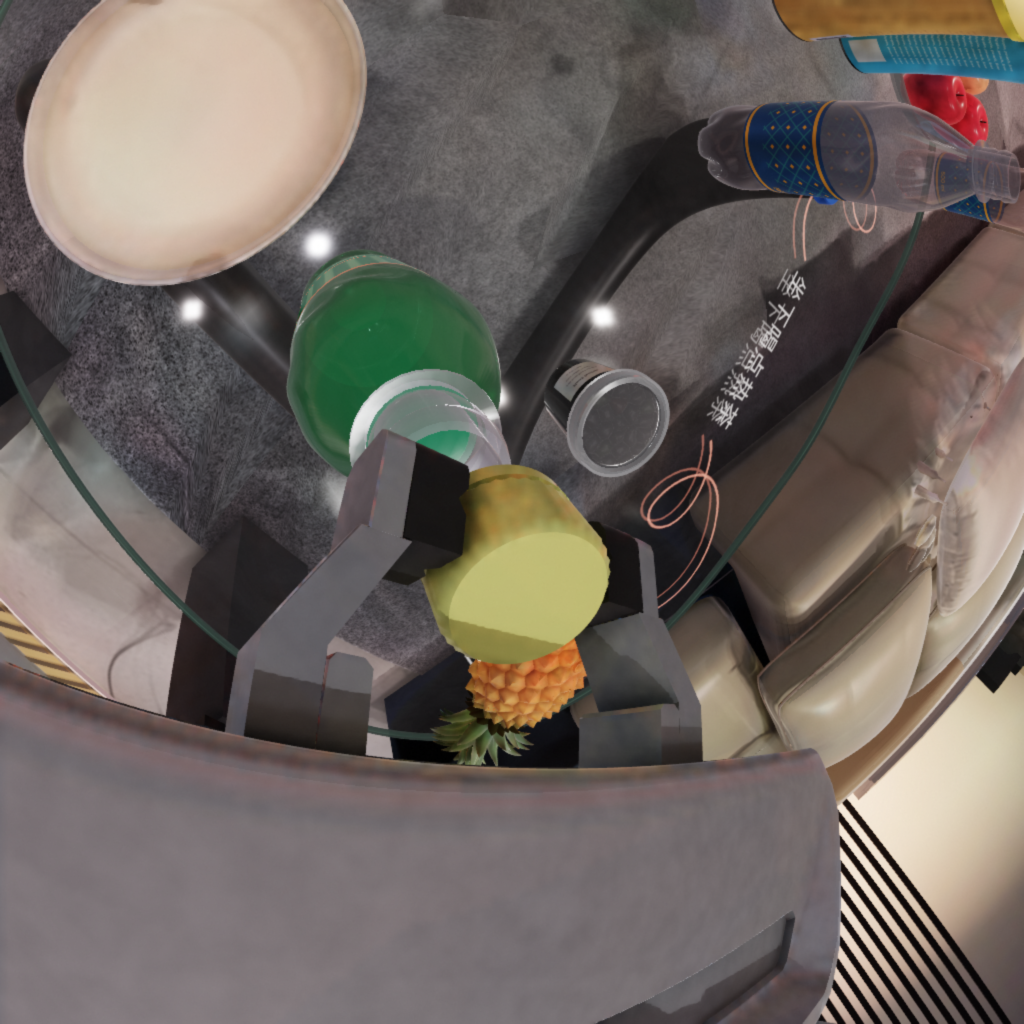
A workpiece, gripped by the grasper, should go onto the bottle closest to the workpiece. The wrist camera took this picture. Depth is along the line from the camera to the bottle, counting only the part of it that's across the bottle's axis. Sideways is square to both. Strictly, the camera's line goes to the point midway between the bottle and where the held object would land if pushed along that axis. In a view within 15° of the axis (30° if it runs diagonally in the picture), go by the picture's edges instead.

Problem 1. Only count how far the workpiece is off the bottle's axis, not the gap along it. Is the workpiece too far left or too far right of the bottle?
right

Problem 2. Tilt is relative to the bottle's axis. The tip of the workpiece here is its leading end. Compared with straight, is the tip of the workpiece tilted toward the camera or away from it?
The tip is tilted 2° away from the camera.

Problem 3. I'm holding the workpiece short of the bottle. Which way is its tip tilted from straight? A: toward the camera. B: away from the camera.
B

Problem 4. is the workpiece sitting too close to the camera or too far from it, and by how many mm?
too far from the camera, 12.6 mm

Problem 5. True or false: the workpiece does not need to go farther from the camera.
True
